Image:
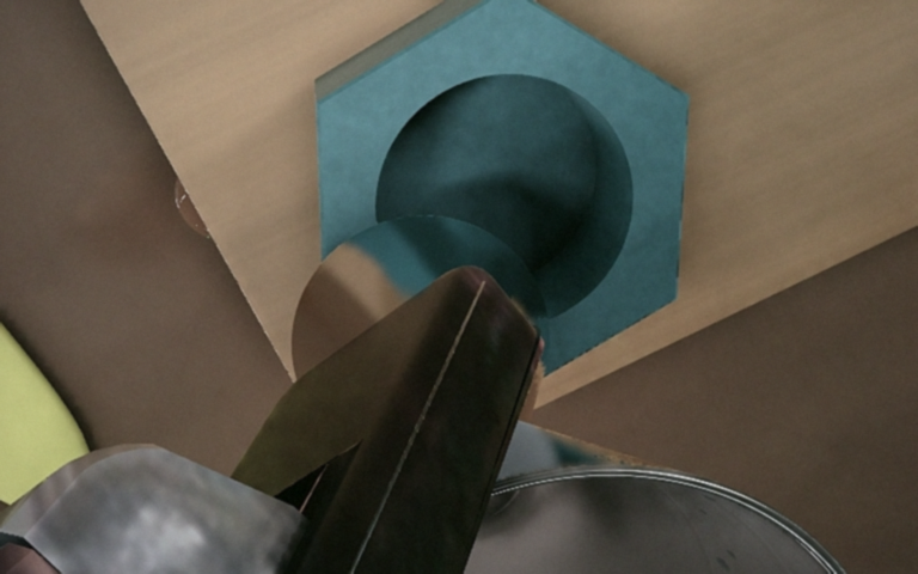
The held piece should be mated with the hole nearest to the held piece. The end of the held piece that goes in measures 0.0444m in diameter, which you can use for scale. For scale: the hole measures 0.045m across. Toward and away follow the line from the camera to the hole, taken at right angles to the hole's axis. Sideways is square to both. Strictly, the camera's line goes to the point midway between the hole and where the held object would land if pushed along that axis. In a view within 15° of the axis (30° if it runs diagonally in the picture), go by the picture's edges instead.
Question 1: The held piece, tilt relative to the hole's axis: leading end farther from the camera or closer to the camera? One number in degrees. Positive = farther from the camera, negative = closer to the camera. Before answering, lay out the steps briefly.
If it were straight, the held piece would be seen about 21° from end-on
It's seen about 17° from end-on
Its tail end leans 21 - 17 = 4° closer to the camera, so its leading end points farther from the camera
Answer: 4
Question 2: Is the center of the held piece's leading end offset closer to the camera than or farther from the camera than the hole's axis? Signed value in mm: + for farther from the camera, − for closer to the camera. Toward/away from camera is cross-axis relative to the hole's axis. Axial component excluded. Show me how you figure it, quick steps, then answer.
Leading end at [422, 343], hole at [506, 206]
Gap along the axis ≈ 5.9 mm
Pushed straight in, it lands at [418, 331]
Its miss has a component of 75.1 px farther from the camera
Scale that way ≈ 5.45 px/mm
Offset = 75.1 / 5.45 = 13.8 mm
Answer: 13.8
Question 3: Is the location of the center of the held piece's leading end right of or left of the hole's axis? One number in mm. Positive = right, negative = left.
-23.3
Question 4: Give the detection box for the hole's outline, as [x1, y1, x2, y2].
[375, 73, 632, 329]
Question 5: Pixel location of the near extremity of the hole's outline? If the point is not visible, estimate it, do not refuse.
[451, 87]
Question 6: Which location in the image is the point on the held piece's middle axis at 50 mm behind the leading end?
[460, 447]
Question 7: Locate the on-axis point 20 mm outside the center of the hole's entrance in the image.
[528, 235]
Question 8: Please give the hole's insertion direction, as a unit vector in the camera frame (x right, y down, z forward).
[-0.13, -0.29, 0.95]
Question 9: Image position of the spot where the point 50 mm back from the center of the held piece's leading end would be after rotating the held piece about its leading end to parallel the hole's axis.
[461, 476]
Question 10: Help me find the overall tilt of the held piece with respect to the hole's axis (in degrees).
5°
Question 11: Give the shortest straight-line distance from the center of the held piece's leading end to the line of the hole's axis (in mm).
27.0 mm
